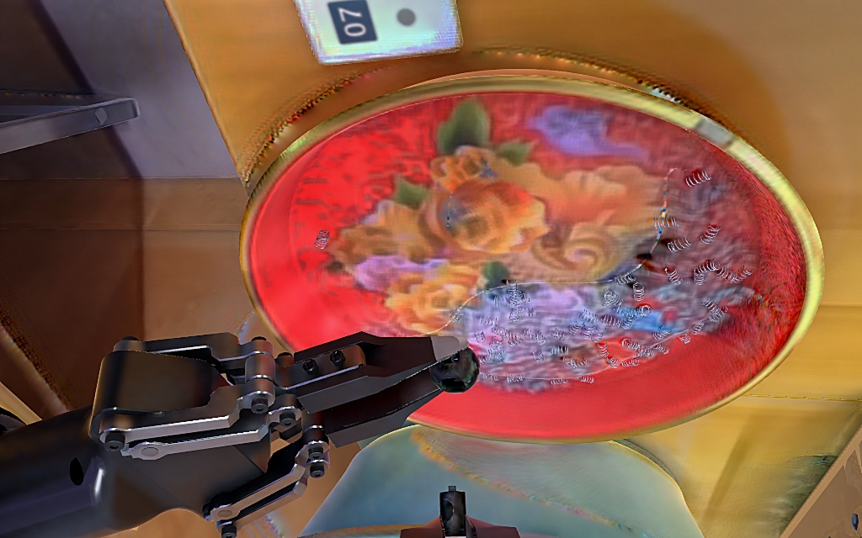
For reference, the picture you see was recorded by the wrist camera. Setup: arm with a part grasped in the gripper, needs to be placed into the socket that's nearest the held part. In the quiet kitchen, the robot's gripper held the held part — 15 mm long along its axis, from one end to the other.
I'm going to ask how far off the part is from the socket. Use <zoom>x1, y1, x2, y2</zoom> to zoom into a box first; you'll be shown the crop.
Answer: <zoom>350, 298, 590, 538</zoom>
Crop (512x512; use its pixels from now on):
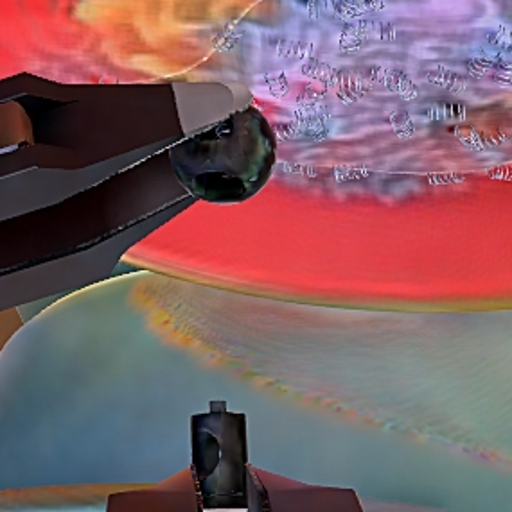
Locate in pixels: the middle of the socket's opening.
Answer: (219, 186)
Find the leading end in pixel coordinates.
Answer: (217, 401)
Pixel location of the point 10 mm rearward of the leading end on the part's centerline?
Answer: (220, 472)
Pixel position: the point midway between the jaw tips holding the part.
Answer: (219, 477)
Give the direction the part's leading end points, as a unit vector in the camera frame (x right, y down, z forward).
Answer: [-0.03, -0.90, 0.43]
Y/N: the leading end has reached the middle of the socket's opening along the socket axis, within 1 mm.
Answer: no
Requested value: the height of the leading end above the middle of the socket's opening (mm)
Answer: 37.9 mm
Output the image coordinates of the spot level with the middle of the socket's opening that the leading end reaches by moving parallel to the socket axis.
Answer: (241, 181)
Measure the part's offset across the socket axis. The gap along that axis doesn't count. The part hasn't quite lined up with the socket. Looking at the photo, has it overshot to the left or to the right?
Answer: It has overshot to the right.
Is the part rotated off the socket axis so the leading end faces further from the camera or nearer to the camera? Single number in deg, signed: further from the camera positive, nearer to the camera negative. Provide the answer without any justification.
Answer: -14.4
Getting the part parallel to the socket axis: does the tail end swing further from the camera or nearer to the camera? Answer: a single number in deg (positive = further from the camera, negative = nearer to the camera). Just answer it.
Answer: -14.4
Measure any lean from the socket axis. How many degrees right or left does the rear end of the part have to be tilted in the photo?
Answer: 8.8° left.
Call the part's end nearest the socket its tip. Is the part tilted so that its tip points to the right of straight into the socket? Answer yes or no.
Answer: no
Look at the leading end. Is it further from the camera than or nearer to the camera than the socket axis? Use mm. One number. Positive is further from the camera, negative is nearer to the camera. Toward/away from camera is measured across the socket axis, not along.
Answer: -2.5
